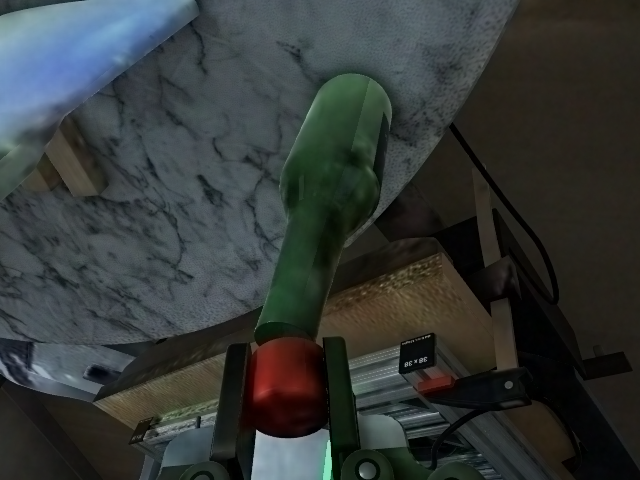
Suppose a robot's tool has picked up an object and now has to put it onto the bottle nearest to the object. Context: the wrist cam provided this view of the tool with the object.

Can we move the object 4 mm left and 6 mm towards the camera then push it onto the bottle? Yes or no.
No. That move goes the wrong way. Tilt the object's back end 12 degrees left and 7 degrees away from the camera, pivoting on its leading end. Shift the object 4 mm left and 6 mm away from the camera. Then slide it straight on.
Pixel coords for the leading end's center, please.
[290, 363]
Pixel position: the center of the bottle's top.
[283, 342]
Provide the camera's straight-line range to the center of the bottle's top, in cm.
16.1 cm
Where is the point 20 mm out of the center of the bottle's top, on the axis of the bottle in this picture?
[268, 394]
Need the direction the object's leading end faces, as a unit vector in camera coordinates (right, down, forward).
[-0.06, -0.59, 0.80]
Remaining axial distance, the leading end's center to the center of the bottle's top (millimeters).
11 mm
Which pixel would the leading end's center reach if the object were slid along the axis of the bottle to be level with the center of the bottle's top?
[297, 335]
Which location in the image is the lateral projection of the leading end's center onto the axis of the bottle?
[275, 369]
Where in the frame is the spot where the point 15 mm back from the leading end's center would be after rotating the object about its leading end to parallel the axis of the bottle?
[278, 407]
